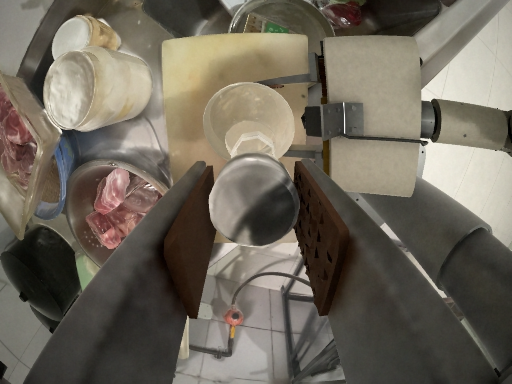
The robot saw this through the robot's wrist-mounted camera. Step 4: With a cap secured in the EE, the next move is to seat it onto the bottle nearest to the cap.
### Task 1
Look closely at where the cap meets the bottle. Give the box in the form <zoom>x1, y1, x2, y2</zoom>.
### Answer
<zoom>190, 110, 340, 260</zoom>
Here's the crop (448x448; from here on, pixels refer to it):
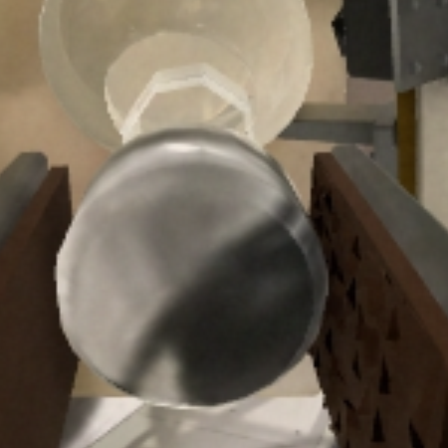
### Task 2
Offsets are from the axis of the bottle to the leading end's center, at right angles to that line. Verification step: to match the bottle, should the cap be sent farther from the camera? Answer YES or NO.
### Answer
NO
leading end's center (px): (190, 234)
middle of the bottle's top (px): (190, 144)
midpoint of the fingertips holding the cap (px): (190, 249)
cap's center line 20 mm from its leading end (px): (191, 307)
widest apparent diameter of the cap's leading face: 226 px
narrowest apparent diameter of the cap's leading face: 208 px
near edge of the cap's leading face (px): (195, 122)
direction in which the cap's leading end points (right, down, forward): [-0.01, -0.40, 0.92]
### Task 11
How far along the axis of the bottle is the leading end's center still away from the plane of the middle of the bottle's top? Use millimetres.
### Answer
Hard to tell from nearly end-on: probably 24 to 37 mm. A look from the side would settle it.
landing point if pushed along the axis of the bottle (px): (193, 163)
